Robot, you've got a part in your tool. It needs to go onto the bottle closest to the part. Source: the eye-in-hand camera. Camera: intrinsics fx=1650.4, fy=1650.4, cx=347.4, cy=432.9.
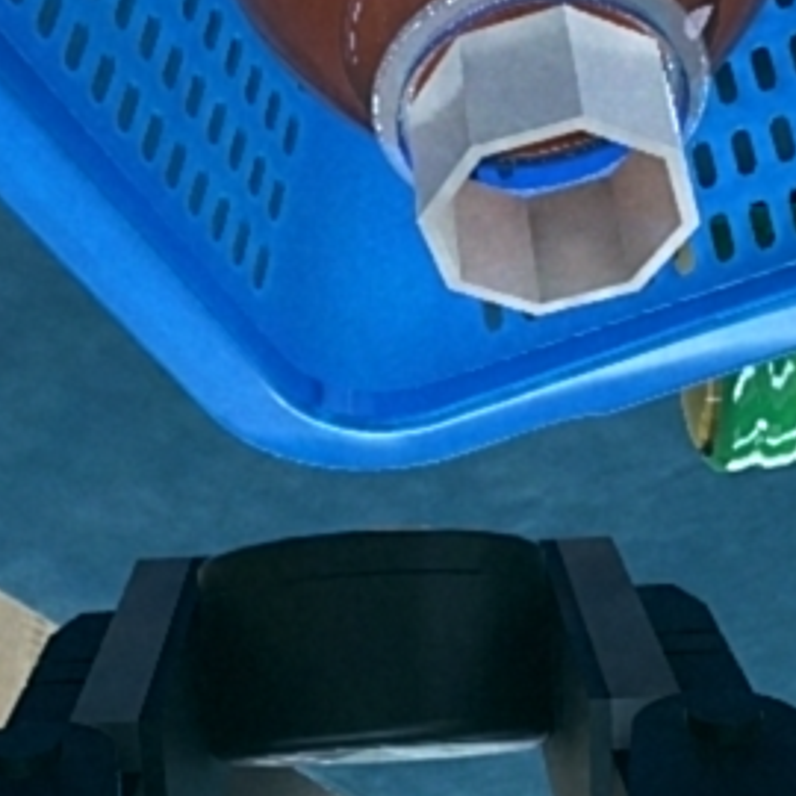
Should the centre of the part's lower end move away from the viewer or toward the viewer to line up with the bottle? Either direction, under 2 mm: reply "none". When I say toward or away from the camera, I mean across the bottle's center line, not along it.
toward
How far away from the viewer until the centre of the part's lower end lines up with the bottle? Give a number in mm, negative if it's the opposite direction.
-14.7
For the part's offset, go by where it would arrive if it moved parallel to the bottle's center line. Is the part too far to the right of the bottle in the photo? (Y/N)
N
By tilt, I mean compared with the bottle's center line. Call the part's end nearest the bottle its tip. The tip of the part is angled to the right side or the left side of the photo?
It is angled to the right side.
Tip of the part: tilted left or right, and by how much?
Right by 2°
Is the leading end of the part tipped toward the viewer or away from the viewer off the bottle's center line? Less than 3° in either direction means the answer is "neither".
toward
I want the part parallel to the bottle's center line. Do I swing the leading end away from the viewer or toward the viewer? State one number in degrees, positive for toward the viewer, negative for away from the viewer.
-22
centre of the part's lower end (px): (371, 559)
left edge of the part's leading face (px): (200, 571)
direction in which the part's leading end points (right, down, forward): [-0.05, -0.97, 0.24]
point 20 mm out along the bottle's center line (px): (587, 401)
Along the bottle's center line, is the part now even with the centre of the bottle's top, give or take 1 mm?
no
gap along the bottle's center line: 23.9 mm
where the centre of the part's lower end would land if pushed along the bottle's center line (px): (359, 349)
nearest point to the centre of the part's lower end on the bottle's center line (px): (593, 440)
